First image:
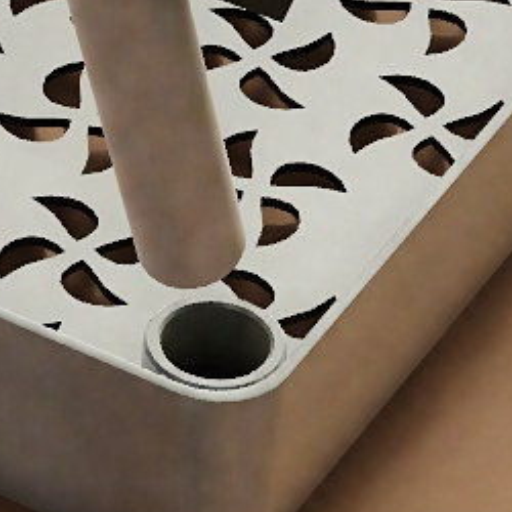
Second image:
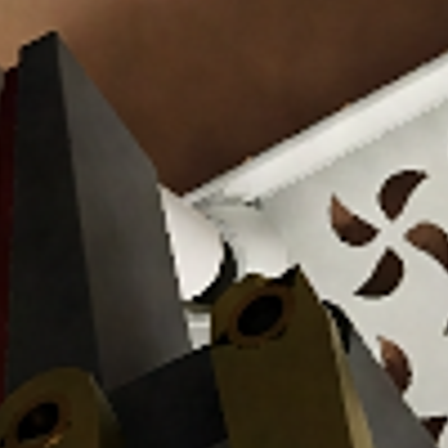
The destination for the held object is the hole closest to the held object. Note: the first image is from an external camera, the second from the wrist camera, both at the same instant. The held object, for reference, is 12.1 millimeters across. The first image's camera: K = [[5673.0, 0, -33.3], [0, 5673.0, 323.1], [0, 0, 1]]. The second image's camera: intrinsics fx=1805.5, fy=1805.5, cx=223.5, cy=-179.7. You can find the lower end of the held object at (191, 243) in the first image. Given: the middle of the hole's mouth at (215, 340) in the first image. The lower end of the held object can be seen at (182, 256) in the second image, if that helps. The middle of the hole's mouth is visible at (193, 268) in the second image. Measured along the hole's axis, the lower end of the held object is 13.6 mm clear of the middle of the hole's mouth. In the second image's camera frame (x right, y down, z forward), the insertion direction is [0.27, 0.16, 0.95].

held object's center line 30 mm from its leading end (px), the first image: (152, 93)
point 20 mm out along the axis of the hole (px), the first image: (228, 203)
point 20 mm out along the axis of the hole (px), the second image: (151, 280)
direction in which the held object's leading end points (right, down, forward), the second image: [0.38, 0.47, 0.80]
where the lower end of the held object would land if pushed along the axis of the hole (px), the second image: (209, 250)
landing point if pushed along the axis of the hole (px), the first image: (183, 335)

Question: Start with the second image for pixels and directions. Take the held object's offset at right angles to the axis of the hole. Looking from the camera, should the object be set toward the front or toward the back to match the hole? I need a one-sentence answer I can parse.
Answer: It should be set toward the back.

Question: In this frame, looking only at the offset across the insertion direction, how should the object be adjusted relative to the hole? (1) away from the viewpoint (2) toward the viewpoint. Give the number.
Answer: 1

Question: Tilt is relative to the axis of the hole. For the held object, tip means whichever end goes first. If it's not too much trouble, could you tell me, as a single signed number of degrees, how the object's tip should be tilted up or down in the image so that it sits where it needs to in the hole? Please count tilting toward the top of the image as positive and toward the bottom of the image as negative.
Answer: +20.6°

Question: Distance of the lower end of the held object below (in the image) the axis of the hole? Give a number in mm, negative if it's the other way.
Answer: -2.0

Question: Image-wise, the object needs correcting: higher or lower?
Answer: Lower

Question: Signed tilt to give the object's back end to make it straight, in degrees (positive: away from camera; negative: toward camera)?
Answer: -3.1°

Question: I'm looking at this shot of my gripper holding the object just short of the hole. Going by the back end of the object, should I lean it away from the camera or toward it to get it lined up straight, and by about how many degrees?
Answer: Toward the camera, 3.1°

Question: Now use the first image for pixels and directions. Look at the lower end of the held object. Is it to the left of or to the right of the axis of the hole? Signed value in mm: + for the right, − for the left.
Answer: -3.6

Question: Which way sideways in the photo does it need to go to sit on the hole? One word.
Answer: right

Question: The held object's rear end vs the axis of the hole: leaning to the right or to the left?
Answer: left
